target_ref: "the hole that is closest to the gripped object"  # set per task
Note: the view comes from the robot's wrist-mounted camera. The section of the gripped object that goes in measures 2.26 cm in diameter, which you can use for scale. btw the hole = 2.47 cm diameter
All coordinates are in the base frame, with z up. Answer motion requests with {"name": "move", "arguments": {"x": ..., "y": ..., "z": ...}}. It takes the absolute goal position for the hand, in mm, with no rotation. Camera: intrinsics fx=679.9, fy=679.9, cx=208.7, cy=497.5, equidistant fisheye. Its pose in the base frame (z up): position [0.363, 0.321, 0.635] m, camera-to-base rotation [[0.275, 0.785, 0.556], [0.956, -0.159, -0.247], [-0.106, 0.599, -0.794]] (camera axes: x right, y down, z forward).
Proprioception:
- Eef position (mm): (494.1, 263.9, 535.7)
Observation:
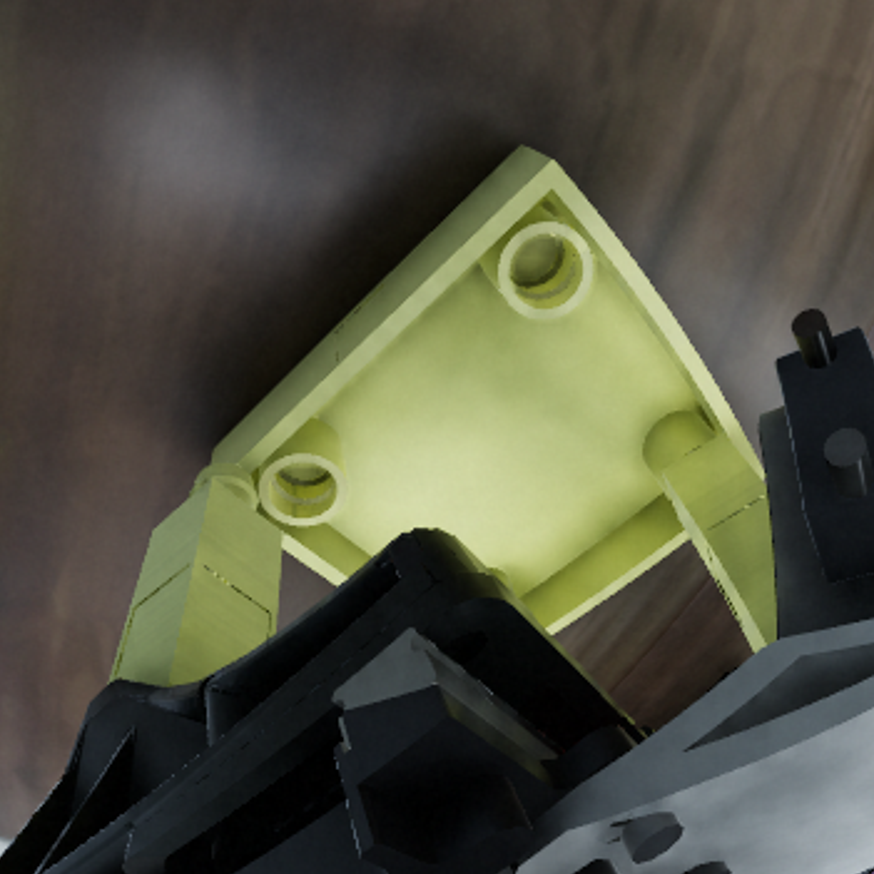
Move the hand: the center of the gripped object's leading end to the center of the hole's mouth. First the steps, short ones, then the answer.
Now at (494.1, 263.9, 535.7)
Move by (10.8, 25.5, -4.1)
x: 494.1 + 10.8 = 504.9
y: 263.9 + 25.5 = 289.4
z: 535.7 - 4.1 = 531.6
=> {"name": "move", "arguments": {"x": 504.9, "y": 289.4, "z": 531.6}}
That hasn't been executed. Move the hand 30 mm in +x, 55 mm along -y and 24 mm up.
{"name": "move", "arguments": {"x": 524.1, "y": 208.9, "z": 559.7}}
